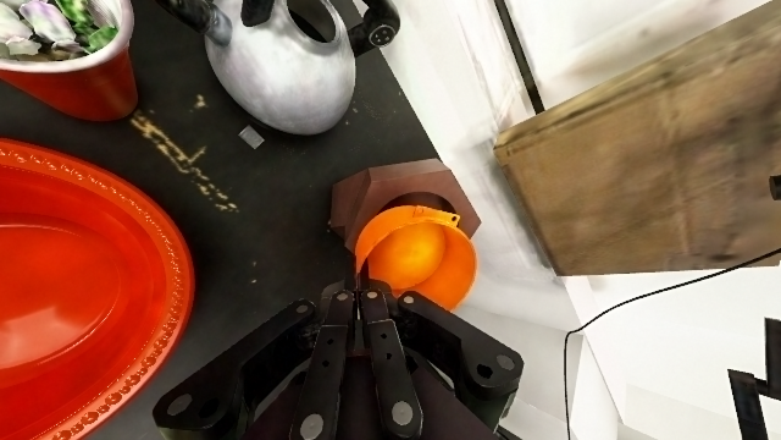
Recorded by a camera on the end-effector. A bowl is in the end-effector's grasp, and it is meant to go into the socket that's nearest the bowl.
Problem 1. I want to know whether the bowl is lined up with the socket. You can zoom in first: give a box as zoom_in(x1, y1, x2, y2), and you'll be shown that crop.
zoom_in(260, 130, 490, 360)
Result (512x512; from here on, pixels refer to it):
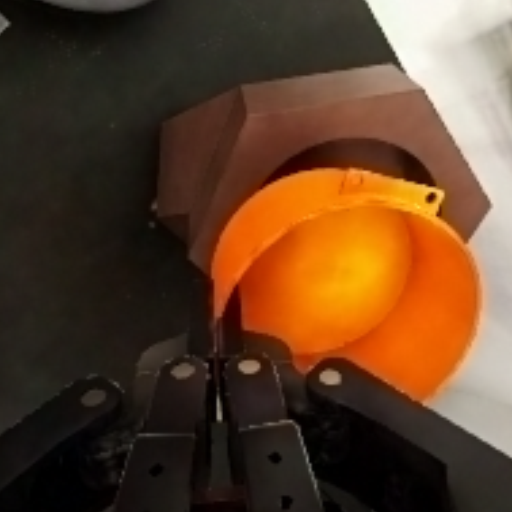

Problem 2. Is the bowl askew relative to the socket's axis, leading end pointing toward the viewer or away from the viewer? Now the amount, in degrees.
6.4° away

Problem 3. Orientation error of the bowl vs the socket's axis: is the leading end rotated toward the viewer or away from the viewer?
Away

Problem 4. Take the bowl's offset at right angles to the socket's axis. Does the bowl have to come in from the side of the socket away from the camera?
No

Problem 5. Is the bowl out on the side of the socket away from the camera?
No

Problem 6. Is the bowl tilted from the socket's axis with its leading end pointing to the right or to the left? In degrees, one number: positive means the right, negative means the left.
-6.1

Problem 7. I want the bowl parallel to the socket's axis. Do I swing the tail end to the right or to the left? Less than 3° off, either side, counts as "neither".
Left

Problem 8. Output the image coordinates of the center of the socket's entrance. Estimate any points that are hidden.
(344, 231)

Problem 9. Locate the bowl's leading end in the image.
(316, 266)

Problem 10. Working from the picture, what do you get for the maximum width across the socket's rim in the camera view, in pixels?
202

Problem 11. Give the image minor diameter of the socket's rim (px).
165

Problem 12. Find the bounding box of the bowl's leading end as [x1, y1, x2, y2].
[215, 170, 410, 351]

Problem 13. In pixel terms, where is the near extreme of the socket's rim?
(312, 146)

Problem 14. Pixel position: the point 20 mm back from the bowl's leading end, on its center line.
(331, 294)

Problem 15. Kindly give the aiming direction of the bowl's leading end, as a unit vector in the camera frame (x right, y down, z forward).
[-0.21, -0.35, 0.91]

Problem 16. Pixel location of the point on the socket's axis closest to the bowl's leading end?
(361, 268)

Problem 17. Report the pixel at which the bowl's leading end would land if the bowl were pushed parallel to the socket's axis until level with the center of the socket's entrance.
(303, 229)
